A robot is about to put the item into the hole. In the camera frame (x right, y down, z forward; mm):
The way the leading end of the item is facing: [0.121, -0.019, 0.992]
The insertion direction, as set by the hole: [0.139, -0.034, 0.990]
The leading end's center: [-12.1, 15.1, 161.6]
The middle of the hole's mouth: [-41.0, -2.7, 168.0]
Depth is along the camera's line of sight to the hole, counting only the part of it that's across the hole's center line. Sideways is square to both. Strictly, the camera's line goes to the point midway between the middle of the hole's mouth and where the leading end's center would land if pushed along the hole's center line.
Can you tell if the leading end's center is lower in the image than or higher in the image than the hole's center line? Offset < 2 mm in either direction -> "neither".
Lower
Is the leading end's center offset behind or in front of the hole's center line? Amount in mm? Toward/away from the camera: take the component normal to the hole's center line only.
In front, 24.6 mm
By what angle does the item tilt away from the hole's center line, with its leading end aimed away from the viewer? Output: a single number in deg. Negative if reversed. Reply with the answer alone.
1
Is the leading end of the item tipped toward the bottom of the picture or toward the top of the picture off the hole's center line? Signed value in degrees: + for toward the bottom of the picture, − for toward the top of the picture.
1
